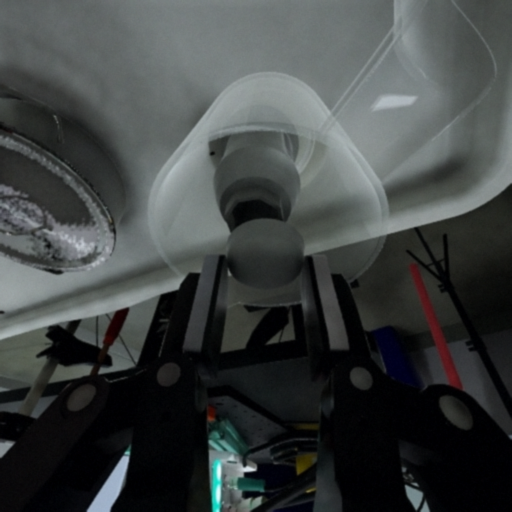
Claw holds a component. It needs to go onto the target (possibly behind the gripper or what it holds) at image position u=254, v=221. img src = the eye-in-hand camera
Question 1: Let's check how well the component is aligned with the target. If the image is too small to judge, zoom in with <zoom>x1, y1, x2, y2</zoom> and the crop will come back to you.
<zoom>200, 170, 350, 320</zoom>
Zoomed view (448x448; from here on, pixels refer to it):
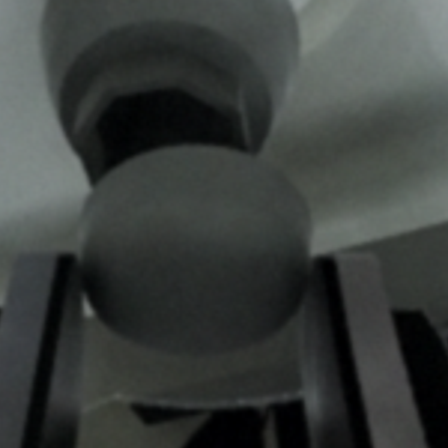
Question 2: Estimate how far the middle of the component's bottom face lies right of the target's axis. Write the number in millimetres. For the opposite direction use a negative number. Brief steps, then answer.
Leading end at (194, 238), target at (162, 152)
Gap along the axis ≈ 10.9 mm
Pushed straight on, it lands at (195, 182)
Its miss has a component of 34.3 px right
Scale that way ≈ 7.4 px/mm
Offset = 34.3 / 7.4 = 4.6 mm
So: 4.6
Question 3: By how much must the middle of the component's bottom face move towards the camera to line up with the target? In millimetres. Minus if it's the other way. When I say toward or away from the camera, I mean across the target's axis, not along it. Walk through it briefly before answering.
Leading end at (194, 238), target at (162, 152)
Gap along the axis ≈ 10.9 mm
Pushed straight on, it lands at (195, 182)
Its miss has a component of 29.2 px farther from the camera
Scale that way ≈ 5.73 px/mm
Offset = 29.2 / 5.73 = 5.1 mm
So: 5.1
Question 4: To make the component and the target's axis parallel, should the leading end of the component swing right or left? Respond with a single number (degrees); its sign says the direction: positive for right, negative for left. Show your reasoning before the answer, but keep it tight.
Leading end at (194, 238)
10 mm back along its center line: (194, 296)
If it were straight, that would be at (193, 297)
The difference has a component of 0.4 px right
At about 8.4 px/mm, that's 0.4 / 8.4 = 0.0 mm
Its tail end leans asin(0.0 / 10) = 0° that way
So: 0
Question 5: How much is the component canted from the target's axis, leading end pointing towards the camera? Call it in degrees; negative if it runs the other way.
-1
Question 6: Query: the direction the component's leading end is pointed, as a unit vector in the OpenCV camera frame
[0.03, -0.71, 0.71]
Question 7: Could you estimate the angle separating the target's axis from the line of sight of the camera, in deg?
39
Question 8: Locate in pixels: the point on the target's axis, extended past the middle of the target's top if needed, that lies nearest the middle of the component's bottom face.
(159, 207)
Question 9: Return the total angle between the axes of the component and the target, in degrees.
1
